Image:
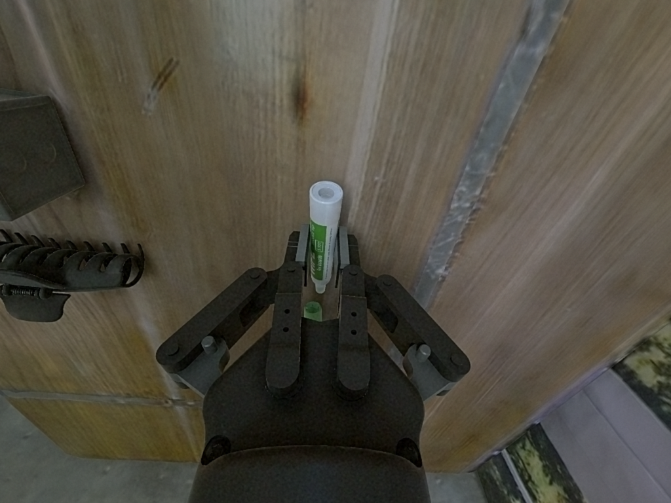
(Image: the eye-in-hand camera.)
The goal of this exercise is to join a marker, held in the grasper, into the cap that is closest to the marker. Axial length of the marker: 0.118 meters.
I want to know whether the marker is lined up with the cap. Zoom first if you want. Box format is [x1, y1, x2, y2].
[270, 240, 370, 340]
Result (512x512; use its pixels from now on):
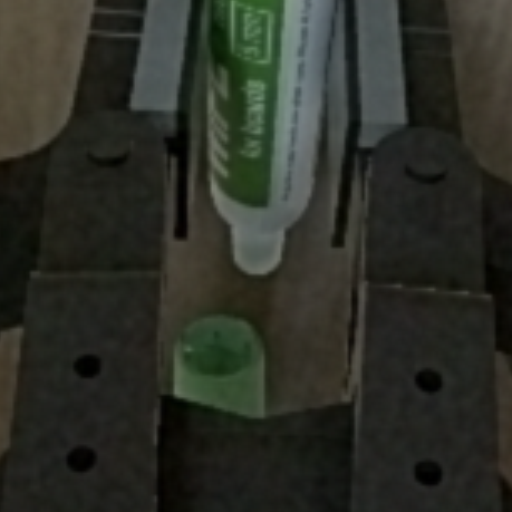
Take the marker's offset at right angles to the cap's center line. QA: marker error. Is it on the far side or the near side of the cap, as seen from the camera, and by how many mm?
Far side, 4 mm
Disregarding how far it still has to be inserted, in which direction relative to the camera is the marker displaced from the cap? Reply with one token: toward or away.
away
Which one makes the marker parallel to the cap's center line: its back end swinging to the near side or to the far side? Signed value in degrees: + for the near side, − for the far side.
-18
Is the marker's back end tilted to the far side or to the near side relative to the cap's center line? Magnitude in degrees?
Near side, 18 degrees
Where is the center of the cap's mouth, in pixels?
(219, 347)
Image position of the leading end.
(250, 273)
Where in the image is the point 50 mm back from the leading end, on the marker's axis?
(259, 112)
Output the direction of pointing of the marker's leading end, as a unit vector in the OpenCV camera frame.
[-0.08, 0.59, 0.80]
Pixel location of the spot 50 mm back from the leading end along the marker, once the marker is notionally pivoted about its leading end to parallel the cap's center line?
(255, 38)
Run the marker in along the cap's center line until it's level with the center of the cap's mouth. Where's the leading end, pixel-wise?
(249, 329)
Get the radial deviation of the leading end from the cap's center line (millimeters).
7 mm
